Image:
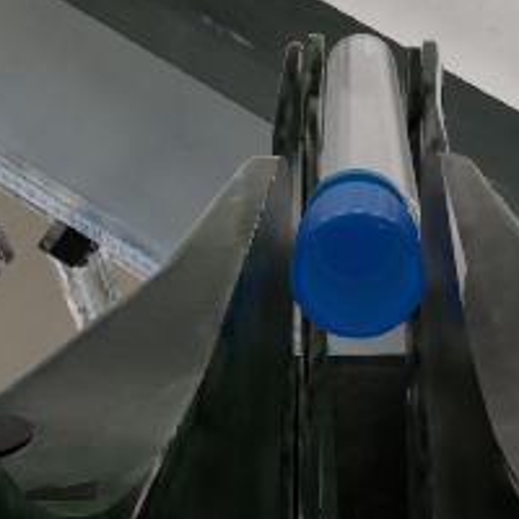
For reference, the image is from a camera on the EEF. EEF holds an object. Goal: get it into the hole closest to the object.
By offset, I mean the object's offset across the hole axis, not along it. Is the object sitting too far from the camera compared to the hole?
No
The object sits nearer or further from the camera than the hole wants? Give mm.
Nearer, 6.5 mm.
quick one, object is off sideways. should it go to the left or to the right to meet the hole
to the right
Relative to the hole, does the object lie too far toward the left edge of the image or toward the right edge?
It lies too far toward the left edge.
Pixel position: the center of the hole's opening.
[371, 228]
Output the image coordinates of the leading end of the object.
[356, 212]
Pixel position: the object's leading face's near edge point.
[354, 163]
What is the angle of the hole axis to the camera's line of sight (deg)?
22 deg
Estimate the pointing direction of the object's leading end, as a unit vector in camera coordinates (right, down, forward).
[-0.01, -0.24, 0.97]
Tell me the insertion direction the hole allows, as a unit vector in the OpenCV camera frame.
[-0.01, -0.24, 0.97]
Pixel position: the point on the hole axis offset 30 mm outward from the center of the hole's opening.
[378, 348]
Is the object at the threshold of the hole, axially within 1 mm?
no
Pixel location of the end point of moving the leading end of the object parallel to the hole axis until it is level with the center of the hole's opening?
[355, 175]
